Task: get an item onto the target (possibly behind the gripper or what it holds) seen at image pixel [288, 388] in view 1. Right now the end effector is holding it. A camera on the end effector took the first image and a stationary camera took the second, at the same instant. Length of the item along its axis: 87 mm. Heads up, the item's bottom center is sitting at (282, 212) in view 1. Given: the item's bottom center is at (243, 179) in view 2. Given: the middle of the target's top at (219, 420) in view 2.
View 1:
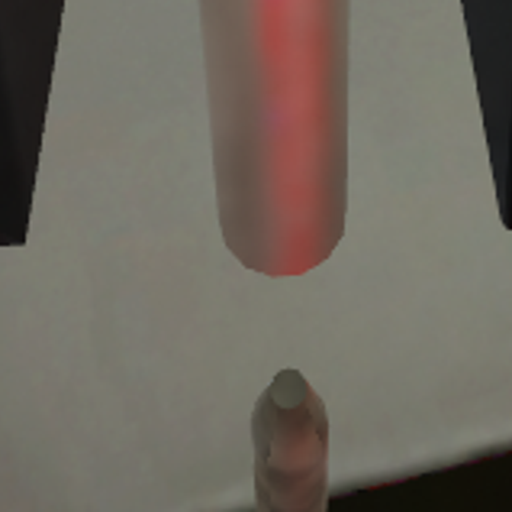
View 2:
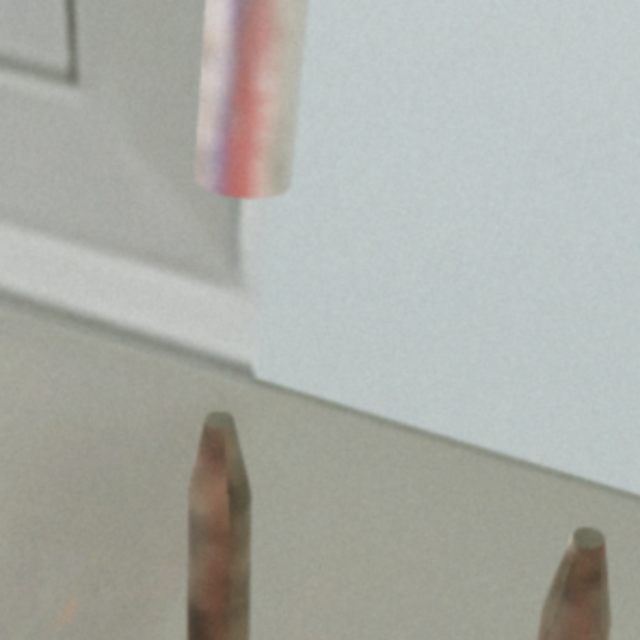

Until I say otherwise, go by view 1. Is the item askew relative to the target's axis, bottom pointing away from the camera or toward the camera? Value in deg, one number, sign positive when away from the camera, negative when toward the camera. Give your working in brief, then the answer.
Bottom at (282, 212)
20 mm back along its center line: (277, 89)
If it were straight, that would be at (280, 112)
The difference has a component of 23.9 px away from the camera
At about 11.33 px/mm, that's 23.9 / 11.33 = 2.1 mm
Its upper end leans asin(2.1 / 20) = 6° that way, so its bottom points toward the camera
Answer: -6
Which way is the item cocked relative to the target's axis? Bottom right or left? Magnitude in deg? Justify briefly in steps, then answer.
Bottom at (282, 212)
20 mm back along its center line: (277, 89)
If it were straight, that would be at (280, 112)
The difference has a component of 1.5 px left
At about 11.77 px/mm, that's 1.5 / 11.77 = 0.1 mm
Its upper end leans asin(0.1 / 20) = 0° that way
Answer: 0°
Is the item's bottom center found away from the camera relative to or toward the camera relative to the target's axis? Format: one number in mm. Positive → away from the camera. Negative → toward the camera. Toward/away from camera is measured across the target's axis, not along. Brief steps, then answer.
View 1: bottom at (282, 212), target at (288, 388)
View 2: bottom at (243, 179), target at (219, 420)
Let g be the gap along the axis, d the offset away from view 1's camera, and s the offset to the right in view 1
s ≈ -0.1 mm
In view 1 it looks 14.2 mm out along the axis: 0.29 g + 0.96 d = 14.2
In view 2 it looks 29.5 mm out along the axis: 0.81 g + 0.46 d - 0.37 s = 29.5
Solving: g = 33.8 mm, d = 4.6 mm
Answer: 4.6
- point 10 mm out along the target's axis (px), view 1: (287, 355)
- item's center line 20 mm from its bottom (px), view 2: (255, 22)
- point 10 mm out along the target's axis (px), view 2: (220, 357)
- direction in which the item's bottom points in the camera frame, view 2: [-0.11, 0.90, 0.43]
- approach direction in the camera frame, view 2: [-0.05, 0.86, 0.51]
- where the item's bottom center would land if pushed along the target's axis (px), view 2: (240, 403)
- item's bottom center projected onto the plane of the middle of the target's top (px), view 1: (286, 341)
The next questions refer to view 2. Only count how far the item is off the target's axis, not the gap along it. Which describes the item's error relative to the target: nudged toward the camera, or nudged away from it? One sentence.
It's nudged away from the camera.
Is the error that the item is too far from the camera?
Yes
